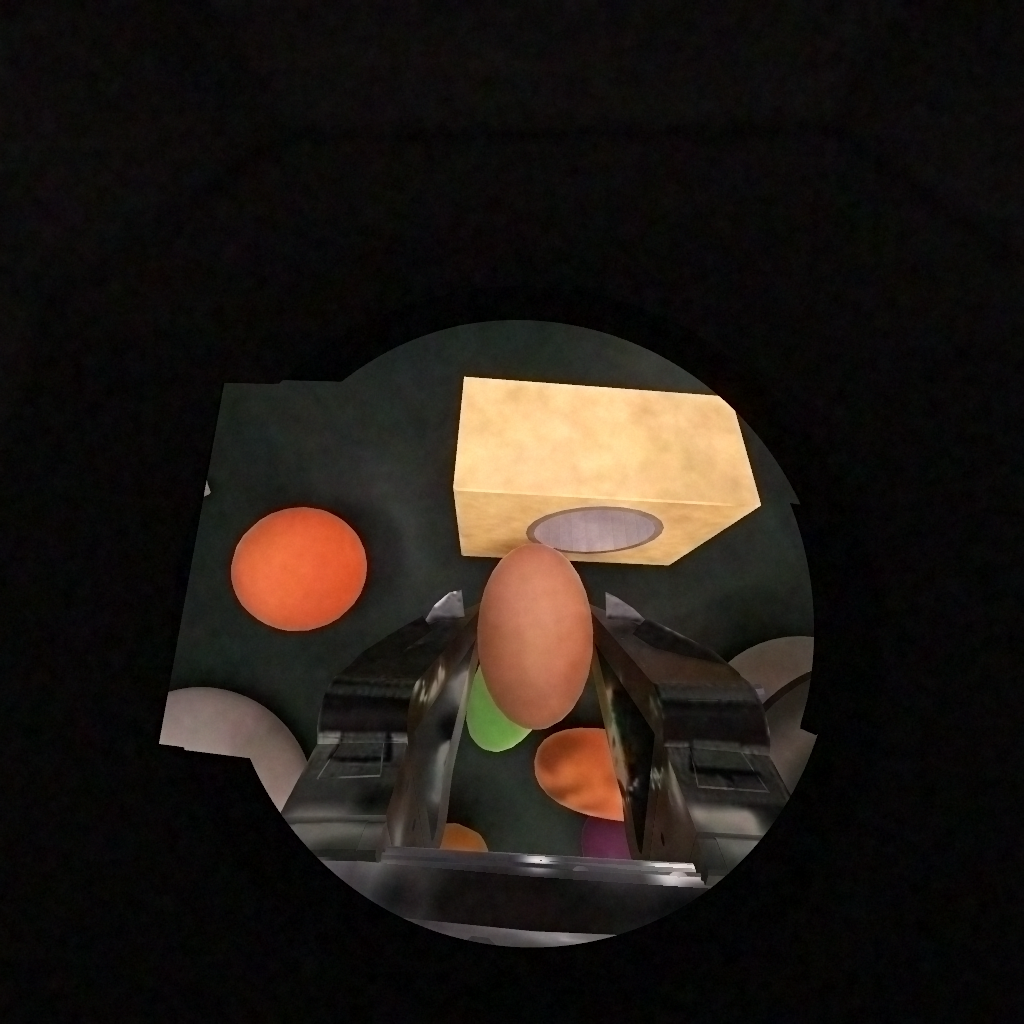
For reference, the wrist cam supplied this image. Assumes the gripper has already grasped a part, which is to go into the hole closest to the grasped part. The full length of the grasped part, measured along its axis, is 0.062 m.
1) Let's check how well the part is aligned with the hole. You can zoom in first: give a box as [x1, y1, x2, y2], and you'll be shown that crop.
[360, 410, 730, 780]
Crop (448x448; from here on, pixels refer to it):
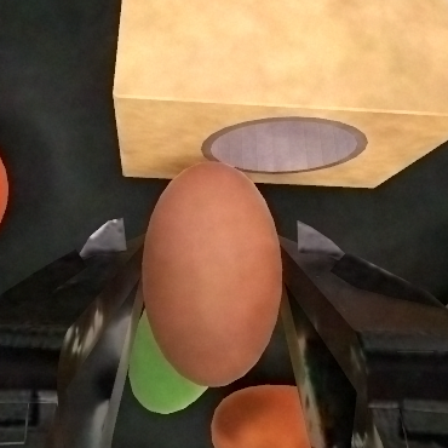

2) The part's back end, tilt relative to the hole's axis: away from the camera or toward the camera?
away

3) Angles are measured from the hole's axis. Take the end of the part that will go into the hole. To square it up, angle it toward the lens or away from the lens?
Away from the lens

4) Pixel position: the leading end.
[211, 162]

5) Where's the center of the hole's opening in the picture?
[282, 149]

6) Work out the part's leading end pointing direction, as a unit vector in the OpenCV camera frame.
[0.01, -0.95, 0.30]

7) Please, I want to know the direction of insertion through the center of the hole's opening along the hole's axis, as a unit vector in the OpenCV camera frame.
[0.02, -0.91, 0.42]

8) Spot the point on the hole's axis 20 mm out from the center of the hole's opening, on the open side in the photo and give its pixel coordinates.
[286, 213]

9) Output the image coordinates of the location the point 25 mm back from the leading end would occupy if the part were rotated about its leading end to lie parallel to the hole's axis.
[212, 244]

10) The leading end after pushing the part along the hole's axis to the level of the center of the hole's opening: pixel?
[211, 150]

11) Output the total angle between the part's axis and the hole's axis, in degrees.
7
